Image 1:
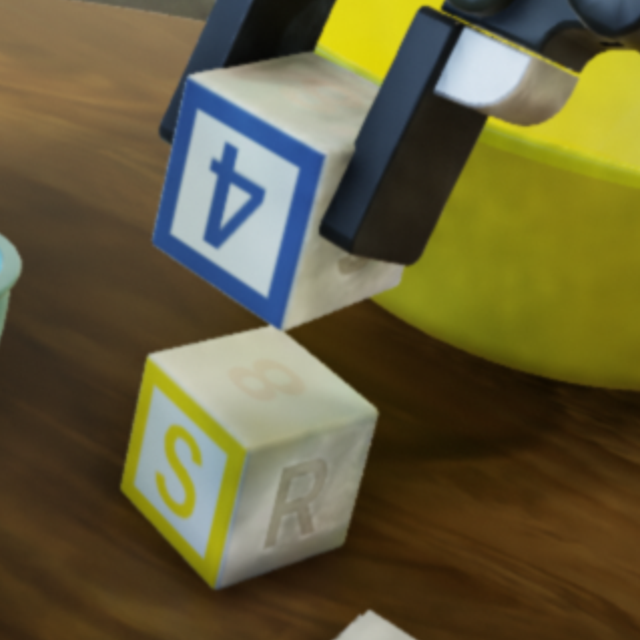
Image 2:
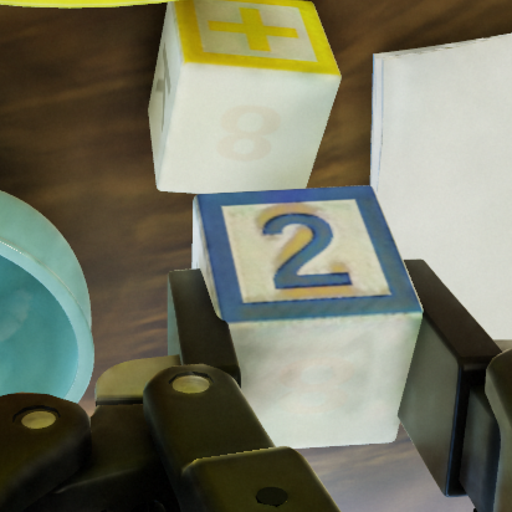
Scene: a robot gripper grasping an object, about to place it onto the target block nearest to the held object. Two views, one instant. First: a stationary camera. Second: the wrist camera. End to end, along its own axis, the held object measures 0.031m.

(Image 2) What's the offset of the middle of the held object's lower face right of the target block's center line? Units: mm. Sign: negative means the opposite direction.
0
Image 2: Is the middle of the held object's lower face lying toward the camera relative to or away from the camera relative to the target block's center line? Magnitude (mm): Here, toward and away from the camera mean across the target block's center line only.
Away, 7 mm
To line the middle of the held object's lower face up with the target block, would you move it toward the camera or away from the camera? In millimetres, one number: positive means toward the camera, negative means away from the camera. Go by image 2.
7
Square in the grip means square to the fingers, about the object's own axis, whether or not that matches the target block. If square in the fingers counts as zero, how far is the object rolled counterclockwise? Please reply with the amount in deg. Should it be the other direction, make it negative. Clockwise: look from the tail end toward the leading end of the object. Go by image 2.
1
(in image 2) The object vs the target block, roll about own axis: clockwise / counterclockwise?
Counterclockwise
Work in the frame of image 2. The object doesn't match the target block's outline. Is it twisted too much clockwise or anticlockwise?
anticlockwise
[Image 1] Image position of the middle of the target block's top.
[262, 380]
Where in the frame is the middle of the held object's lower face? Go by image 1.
[275, 266]
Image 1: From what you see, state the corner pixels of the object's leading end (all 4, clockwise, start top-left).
[146, 245], [269, 207], [402, 287], [281, 335]
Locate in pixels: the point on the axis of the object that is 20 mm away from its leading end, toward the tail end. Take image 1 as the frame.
[301, 156]
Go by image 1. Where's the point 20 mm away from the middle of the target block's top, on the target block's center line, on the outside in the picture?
[285, 280]
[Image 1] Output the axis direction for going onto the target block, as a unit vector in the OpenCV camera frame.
[-0.17, 0.91, 0.36]
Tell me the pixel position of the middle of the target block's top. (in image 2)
[246, 136]
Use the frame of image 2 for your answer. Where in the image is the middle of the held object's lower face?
[277, 254]
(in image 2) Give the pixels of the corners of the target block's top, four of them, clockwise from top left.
[181, 61], [344, 75], [303, 203], [155, 193]
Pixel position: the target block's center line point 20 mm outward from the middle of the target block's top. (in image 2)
[262, 204]
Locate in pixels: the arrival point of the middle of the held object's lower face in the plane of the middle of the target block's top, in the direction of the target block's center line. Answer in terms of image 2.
[255, 165]
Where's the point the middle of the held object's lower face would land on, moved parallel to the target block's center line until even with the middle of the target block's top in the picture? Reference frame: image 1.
[245, 398]
